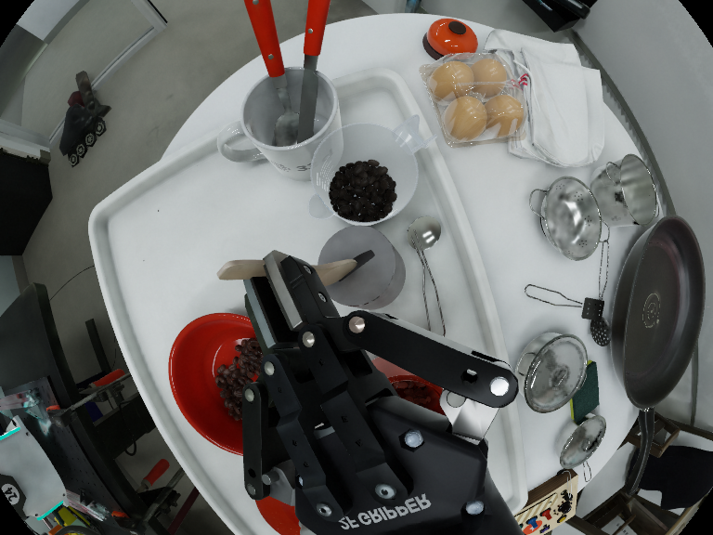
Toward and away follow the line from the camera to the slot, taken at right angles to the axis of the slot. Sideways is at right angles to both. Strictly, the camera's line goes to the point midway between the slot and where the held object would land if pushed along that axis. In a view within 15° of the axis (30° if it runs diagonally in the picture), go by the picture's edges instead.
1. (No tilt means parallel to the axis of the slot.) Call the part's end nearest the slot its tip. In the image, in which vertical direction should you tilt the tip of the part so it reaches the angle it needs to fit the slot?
Down
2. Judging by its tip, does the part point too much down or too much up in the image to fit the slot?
up
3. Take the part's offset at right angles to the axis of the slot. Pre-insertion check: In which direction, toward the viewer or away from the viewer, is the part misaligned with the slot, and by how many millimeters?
Away from the viewer, 1.9 mm
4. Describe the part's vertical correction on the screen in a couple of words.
Move it up
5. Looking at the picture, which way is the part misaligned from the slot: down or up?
Down
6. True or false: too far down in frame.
True
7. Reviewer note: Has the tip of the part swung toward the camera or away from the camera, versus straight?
The tip has swung 4.6° away from the camera.
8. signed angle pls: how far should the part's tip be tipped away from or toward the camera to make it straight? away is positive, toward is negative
-4.6°
